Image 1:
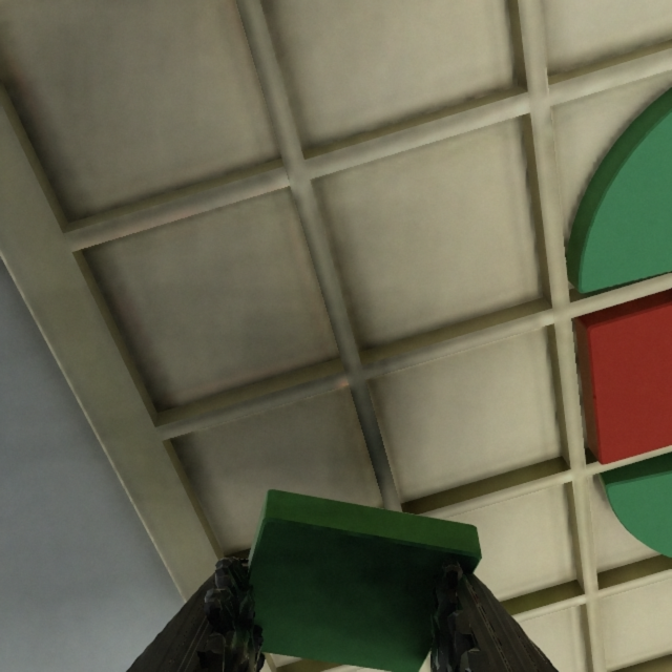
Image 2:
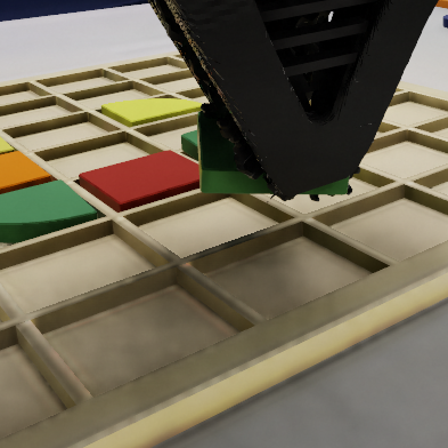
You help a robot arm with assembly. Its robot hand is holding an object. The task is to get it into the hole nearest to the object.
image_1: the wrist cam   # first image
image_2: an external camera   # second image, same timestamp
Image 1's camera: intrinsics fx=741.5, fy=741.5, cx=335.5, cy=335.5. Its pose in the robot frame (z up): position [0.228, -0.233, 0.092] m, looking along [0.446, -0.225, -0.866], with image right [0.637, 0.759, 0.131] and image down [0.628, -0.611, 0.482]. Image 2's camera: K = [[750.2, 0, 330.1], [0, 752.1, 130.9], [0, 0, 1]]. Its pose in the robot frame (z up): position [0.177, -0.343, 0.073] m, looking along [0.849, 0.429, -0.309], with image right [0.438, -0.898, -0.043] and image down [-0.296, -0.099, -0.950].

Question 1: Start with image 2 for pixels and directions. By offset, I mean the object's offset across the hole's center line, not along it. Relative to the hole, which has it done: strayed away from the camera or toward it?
away
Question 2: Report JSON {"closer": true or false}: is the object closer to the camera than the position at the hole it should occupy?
{"closer": false}
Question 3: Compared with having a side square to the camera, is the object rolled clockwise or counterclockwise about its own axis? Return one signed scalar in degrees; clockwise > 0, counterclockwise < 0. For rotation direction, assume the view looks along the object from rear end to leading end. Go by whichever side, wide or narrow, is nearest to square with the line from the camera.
-8.3
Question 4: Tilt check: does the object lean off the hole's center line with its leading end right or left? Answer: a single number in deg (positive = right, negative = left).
-8.4
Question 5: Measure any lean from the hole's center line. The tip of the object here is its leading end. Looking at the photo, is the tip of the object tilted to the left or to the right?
To the left.
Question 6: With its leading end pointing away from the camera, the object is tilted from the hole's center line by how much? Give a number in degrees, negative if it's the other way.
+6.1
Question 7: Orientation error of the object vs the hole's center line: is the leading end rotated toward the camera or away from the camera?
Away
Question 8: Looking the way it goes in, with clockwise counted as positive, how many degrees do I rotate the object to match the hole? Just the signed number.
-27.8
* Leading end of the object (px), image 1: (348, 572)
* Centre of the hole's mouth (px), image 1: (282, 484)
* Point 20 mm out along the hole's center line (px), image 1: (293, 589)
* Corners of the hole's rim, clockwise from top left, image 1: (159, 439), (349, 384), (391, 524), (223, 572)
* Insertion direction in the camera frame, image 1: [-0.13, -0.48, 0.87]
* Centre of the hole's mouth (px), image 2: (287, 264)
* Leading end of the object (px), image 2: (267, 161)
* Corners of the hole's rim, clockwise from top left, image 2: (186, 262), (302, 220), (391, 266), (267, 321)
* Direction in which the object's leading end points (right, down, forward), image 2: [-0.11, 0.91, 0.39]
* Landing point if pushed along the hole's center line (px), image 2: (274, 249)
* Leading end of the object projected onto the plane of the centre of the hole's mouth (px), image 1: (330, 479)
